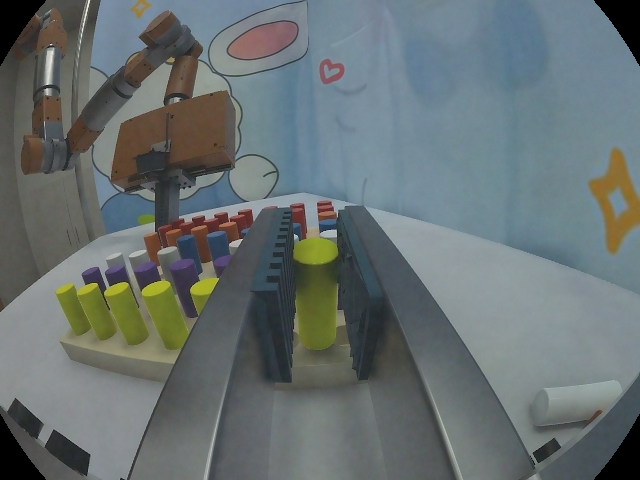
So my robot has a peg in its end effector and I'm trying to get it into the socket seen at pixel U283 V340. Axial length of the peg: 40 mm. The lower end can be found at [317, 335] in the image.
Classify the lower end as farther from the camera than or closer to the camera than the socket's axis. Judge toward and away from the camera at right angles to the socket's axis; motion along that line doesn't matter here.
Closer

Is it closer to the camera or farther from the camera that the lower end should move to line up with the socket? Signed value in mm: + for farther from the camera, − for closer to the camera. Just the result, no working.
7.1

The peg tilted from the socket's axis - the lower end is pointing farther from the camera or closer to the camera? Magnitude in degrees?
13° farther

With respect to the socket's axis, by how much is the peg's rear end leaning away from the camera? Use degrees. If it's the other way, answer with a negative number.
-13

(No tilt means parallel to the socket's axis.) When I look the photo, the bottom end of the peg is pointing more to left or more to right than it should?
left
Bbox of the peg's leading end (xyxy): [299, 322, 335, 350]
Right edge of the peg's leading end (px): [335, 332]
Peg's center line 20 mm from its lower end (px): [316, 299]
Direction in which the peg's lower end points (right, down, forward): [0.01, 0.86, 0.51]
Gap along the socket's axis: 5.4 mm
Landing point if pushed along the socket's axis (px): [318, 345]
